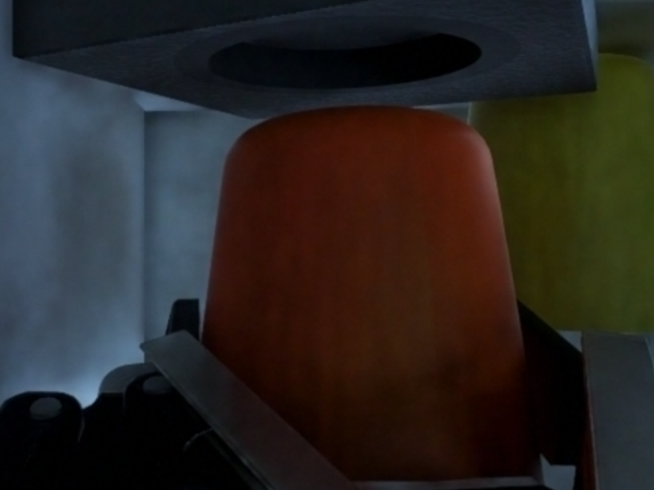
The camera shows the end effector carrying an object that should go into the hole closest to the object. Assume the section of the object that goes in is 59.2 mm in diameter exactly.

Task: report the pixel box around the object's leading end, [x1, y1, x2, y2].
[248, 99, 462, 146]

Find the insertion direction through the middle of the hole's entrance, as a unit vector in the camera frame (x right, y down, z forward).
[0.00, -1.00, 0.00]

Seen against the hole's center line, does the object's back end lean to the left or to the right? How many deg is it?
Right, 1°

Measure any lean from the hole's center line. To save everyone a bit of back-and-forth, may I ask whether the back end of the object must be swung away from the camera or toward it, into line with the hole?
Away

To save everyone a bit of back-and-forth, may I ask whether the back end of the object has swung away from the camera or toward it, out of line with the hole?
Toward

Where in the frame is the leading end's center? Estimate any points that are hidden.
(352, 126)

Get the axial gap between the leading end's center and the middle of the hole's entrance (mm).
13.7 mm

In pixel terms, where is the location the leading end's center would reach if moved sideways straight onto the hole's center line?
(339, 125)

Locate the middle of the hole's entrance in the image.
(339, 64)

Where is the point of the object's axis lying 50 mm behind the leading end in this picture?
(354, 347)

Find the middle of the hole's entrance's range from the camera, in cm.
15.8 cm

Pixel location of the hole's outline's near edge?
(337, 28)

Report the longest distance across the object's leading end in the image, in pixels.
215 px

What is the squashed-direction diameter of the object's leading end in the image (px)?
46 px

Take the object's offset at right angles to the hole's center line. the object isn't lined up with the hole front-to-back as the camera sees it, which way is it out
back, away from the camera

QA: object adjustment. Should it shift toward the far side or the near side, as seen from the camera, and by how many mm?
Near side, 3.5 mm

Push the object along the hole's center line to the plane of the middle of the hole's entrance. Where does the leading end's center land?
(352, 67)
